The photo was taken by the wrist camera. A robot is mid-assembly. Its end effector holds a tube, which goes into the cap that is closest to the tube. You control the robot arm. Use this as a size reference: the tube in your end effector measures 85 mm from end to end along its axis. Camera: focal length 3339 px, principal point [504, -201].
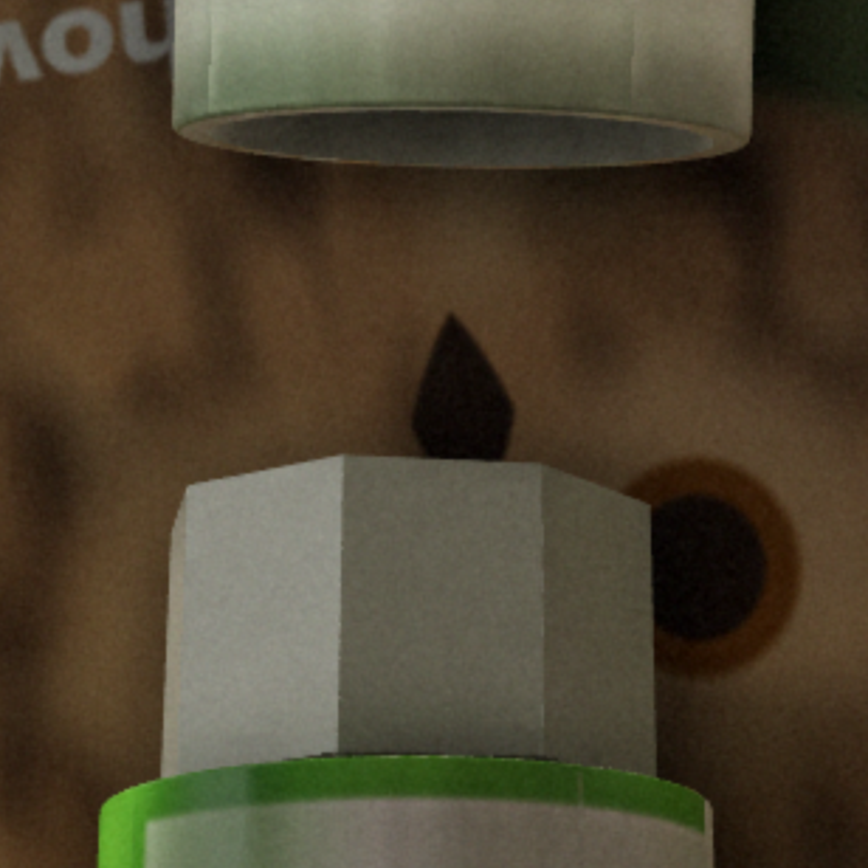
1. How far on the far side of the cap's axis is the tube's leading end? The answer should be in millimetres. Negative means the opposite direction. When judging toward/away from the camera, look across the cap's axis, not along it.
0

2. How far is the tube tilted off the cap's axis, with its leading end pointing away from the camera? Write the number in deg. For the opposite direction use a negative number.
15

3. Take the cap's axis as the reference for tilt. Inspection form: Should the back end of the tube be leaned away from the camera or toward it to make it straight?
The back end should be leaned 15° away from the camera.

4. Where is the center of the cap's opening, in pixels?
[461, 139]

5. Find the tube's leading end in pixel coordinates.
[407, 517]

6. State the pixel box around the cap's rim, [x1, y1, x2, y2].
[209, 110, 710, 165]

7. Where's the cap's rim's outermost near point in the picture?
[464, 110]

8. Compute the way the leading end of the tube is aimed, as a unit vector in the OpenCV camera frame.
[-0.01, -0.90, 0.45]

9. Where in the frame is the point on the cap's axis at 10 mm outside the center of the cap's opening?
[457, 342]

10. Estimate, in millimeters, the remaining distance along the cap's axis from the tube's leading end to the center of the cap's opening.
19 mm

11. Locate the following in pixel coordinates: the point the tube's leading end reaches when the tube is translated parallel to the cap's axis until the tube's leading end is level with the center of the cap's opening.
[416, 138]

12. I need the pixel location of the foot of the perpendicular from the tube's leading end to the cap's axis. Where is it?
[453, 518]

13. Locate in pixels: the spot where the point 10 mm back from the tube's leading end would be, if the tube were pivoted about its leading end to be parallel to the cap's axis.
[401, 730]

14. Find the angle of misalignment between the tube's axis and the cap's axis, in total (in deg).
15 degrees
